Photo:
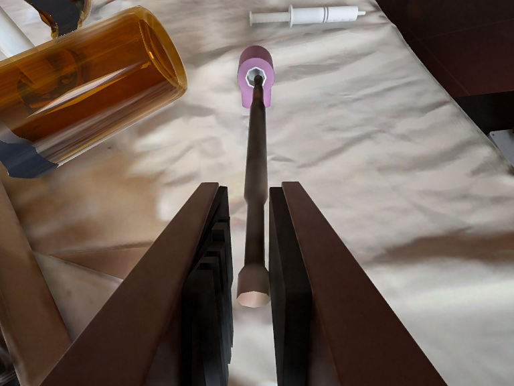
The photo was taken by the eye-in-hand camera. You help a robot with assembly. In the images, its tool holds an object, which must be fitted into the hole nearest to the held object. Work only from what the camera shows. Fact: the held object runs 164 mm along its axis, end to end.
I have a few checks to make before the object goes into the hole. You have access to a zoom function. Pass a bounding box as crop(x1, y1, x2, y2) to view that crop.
crop(210, 30, 310, 130)
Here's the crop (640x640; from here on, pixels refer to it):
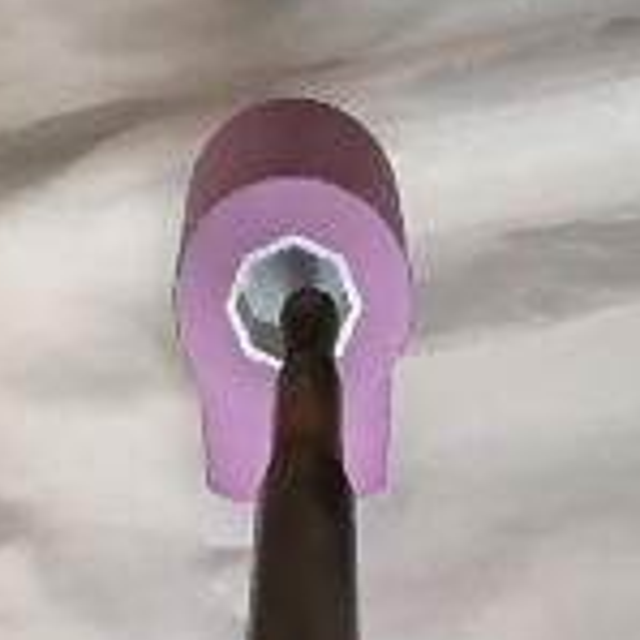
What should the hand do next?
It's lined up and straight, so guide it straight in.
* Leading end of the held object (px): [309, 314]
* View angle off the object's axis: 19 deg
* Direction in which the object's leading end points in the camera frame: [0.01, -0.67, 0.74]
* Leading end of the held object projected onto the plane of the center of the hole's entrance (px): [309, 306]
